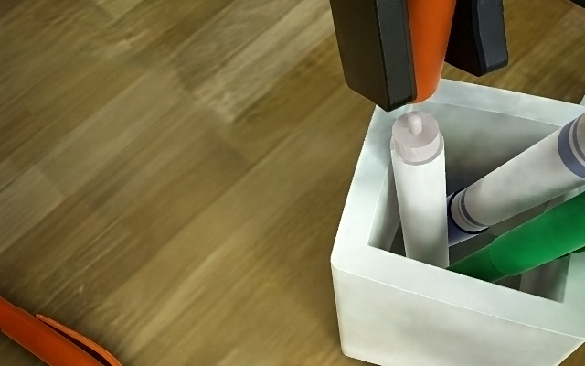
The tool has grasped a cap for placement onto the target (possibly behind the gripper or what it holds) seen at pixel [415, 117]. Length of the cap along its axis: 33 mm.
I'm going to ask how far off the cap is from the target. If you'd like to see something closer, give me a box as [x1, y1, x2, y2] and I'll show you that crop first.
[320, 0, 490, 170]
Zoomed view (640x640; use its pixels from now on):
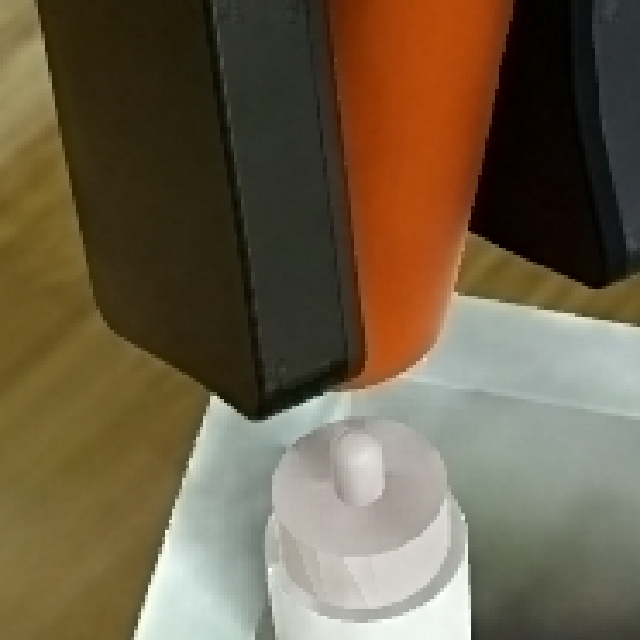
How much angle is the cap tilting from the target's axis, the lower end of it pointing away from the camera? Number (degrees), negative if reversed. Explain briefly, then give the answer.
If it were straight, the cap would be seen about 36° from end-on
It's seen about 42° from end-on
Its top leans 42 - 36 = 6° away from the camera, so its lower end points toward the camera
Final answer: -6
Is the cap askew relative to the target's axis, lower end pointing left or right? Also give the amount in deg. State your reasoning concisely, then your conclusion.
Lower end at (318, 294)
20 mm back along its center line: (359, 53)
If it were straight, that would be at (335, 76)
The difference has a component of 22.3 px right
At about 18.4 px/mm, that's 22.3 / 18.4 = 1.2 mm
Its top leans asin(1.2 / 20) = 3° that way, so its lower end points left
Final answer: 3° left
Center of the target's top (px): (358, 440)
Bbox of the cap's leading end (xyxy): [190, 200, 448, 394]
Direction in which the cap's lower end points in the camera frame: [0.03, 0.53, 0.85]
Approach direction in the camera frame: [0.11, 0.46, 0.88]
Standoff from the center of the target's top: 15.6 mm
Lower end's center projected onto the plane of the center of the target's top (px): (308, 433)
